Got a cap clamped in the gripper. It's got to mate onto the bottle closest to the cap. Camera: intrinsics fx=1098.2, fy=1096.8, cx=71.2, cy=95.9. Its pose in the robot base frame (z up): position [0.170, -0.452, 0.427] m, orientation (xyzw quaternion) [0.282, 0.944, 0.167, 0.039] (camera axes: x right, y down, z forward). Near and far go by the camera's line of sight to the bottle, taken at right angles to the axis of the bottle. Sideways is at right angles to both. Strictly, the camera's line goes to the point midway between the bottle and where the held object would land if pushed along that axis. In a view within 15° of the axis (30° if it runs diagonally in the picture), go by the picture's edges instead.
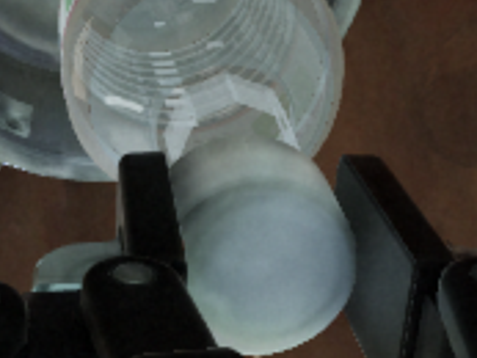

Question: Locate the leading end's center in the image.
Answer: (239, 220)
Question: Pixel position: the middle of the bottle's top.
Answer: (236, 156)
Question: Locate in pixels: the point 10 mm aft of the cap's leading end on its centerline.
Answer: (250, 250)
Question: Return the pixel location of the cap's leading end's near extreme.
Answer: (207, 140)
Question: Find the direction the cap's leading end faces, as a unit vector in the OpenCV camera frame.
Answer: [-0.02, -0.34, 0.94]
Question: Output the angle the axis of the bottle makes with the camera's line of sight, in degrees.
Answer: 25
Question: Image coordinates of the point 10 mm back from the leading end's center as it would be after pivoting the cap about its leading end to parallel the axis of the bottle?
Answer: (250, 250)
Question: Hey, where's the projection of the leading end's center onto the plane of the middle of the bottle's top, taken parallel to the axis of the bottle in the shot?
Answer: (210, 141)
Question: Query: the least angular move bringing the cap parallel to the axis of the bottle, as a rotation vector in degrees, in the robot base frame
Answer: [0, 0, 0]
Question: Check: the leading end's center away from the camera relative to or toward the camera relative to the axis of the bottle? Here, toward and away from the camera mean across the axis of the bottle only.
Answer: toward
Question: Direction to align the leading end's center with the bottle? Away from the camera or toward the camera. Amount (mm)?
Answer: 4.8 mm away
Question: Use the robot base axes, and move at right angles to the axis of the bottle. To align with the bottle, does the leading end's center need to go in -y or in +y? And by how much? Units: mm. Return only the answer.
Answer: 5.4 mm +y
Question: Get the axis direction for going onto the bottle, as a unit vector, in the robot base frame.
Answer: [0.00, 0.00, -1.00]
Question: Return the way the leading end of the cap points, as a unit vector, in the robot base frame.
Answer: [0.00, 0.00, -1.00]
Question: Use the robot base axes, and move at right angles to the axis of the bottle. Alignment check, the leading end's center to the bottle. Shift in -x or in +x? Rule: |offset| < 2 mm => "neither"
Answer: -x
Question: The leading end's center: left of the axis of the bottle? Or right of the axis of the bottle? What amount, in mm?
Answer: 3.5 mm left
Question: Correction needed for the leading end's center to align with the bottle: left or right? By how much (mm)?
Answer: 3.5 mm right
